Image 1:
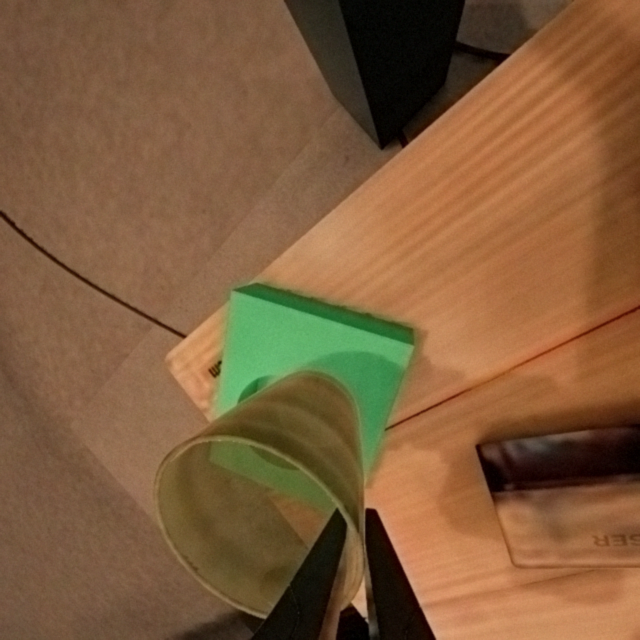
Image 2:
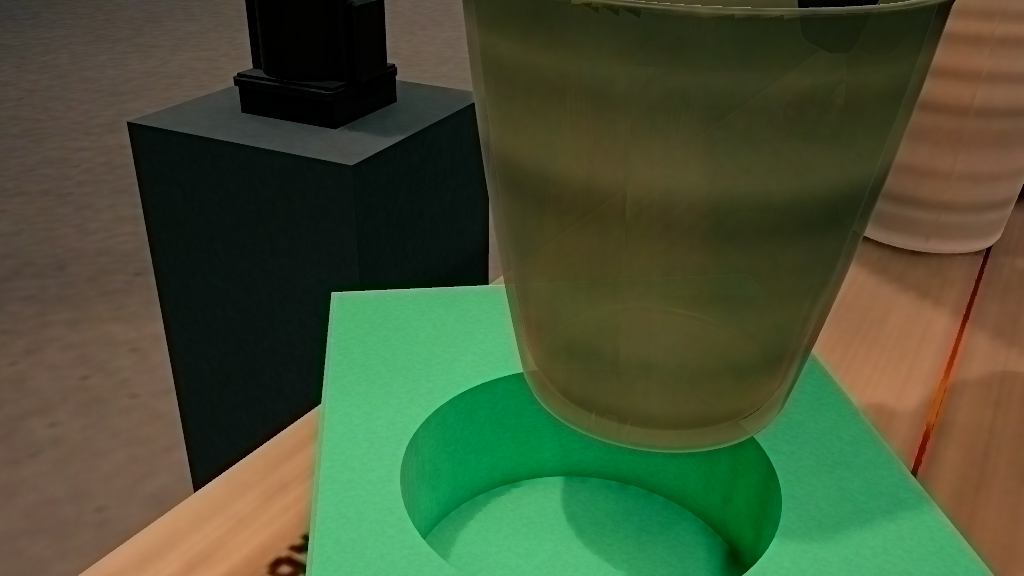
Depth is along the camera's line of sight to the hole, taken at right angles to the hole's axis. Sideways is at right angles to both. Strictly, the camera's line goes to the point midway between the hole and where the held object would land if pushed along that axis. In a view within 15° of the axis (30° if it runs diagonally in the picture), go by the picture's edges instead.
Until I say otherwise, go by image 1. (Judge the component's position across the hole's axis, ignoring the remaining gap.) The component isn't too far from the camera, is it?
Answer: No, it isn't.

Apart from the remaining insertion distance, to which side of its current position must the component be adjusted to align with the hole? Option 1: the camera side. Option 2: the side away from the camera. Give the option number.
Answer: 2

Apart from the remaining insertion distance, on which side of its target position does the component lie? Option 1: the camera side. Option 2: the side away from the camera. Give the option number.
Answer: 1

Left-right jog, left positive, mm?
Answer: 12 mm

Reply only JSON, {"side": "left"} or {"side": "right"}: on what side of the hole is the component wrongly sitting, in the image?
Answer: {"side": "right"}
